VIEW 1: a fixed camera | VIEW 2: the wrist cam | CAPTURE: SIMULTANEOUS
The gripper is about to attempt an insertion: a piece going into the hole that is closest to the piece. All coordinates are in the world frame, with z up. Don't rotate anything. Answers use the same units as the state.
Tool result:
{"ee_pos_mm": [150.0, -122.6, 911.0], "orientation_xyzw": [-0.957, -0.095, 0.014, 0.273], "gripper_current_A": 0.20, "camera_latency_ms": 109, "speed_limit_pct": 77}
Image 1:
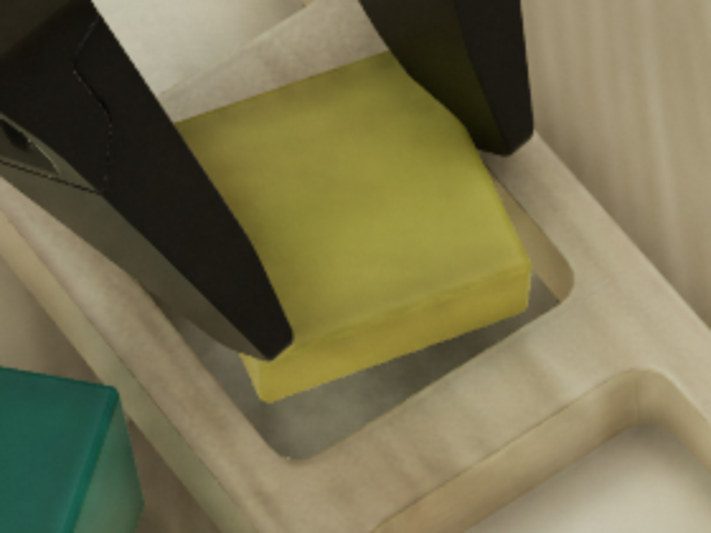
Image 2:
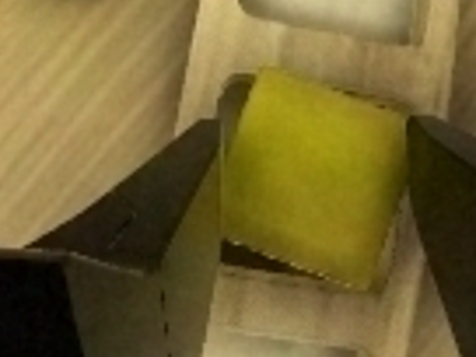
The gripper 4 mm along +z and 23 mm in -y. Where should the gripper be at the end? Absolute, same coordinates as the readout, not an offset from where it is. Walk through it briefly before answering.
Now at [150.0, -122.6, 911.0]
Move by [0.0, -23.0, 4.0]
x: 150.0 + 0.0 = 150.0
y: -122.6 - 23.0 = -145.6
z: 911.0 + 4.0 = 915.0
Final answer: [150.0, -145.6, 915.0]

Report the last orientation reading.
[-0.957, -0.095, 0.014, 0.273]
